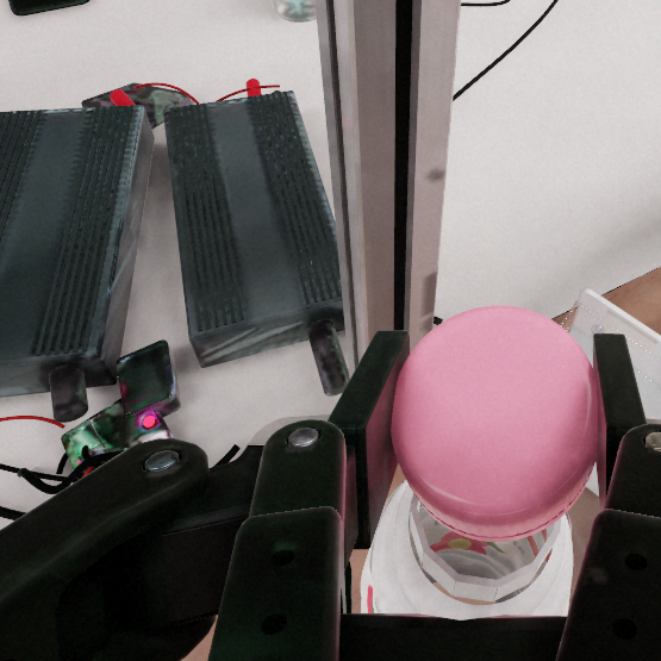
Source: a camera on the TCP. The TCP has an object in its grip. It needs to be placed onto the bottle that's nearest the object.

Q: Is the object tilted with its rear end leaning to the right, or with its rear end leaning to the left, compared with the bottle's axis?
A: left
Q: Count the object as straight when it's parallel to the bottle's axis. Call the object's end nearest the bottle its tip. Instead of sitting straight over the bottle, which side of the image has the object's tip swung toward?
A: Right
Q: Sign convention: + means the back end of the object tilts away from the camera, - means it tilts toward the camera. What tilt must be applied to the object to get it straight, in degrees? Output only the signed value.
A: +7
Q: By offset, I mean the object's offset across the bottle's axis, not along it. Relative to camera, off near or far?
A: Far
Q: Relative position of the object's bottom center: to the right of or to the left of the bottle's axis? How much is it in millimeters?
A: left, 1 mm
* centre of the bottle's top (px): (488, 498)
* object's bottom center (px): (499, 427)
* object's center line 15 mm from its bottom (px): (495, 403)
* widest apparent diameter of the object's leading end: 211 px
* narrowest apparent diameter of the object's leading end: 197 px
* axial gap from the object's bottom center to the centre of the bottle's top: 29 mm
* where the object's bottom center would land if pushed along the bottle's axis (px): (487, 477)
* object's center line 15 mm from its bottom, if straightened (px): (506, 396)
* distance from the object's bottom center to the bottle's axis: 4 mm
